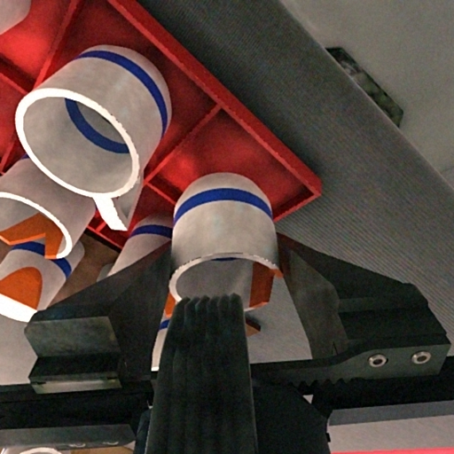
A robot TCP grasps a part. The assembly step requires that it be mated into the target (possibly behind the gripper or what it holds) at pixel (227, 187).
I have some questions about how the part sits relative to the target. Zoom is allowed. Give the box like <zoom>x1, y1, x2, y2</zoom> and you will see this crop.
<zoom>60, 100, 320, 360</zoom>
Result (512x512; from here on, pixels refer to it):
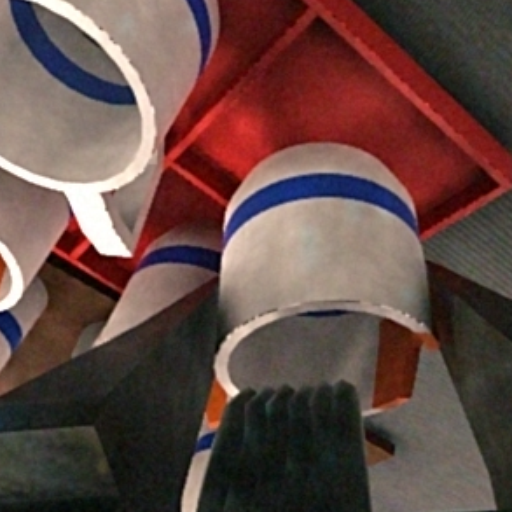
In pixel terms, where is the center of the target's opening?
(330, 172)
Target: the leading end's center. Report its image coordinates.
(319, 203)
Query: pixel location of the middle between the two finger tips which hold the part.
(323, 277)
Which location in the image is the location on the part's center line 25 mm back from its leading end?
(322, 266)
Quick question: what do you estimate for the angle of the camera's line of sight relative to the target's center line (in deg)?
41
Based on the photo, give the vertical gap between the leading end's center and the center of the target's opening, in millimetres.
14
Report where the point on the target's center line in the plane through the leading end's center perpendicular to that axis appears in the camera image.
(321, 202)
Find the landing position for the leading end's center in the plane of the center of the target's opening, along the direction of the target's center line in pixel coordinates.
(328, 173)
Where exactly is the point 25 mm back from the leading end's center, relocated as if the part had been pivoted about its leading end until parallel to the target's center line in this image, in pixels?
(301, 262)
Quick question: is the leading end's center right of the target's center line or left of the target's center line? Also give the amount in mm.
1 mm left
